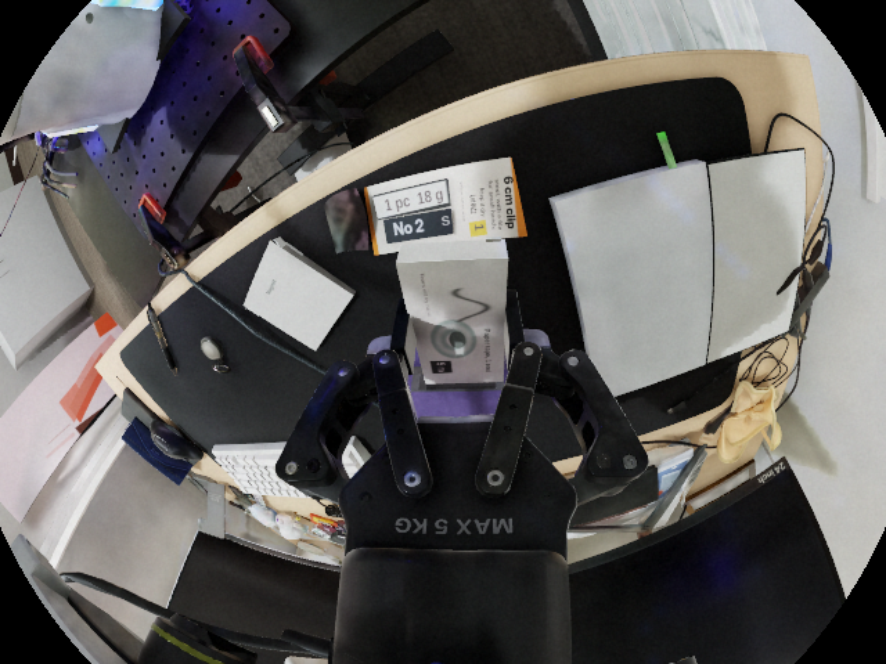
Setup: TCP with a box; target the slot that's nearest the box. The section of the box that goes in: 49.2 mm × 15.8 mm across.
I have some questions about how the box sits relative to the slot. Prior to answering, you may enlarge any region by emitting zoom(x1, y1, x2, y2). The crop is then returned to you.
zoom(360, 230, 580, 450)
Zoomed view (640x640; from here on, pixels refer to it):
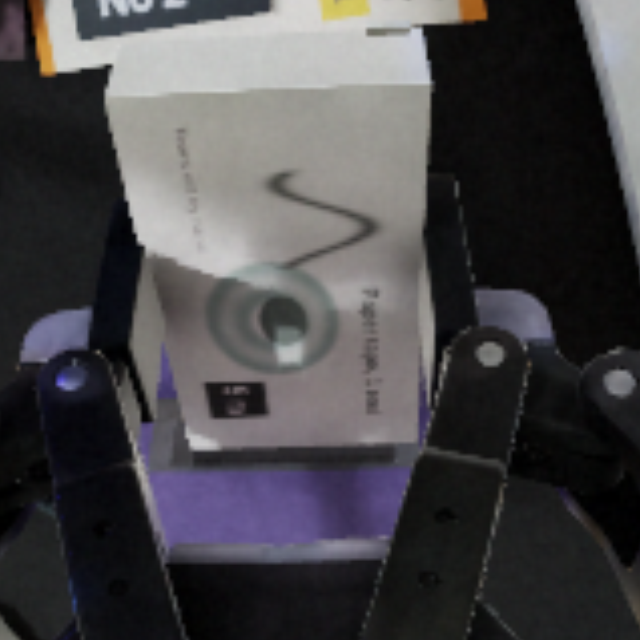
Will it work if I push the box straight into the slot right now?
No. Shift the box 5 mm to the left and 2 mm further from the camera. Then push it straight in.
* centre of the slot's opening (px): (283, 432)
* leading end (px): (303, 418)
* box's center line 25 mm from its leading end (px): (297, 345)
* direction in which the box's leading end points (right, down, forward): [0.10, 0.68, 0.73]
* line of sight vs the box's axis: 36°
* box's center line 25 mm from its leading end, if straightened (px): (295, 347)
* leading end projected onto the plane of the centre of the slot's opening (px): (305, 435)
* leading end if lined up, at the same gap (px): (281, 414)
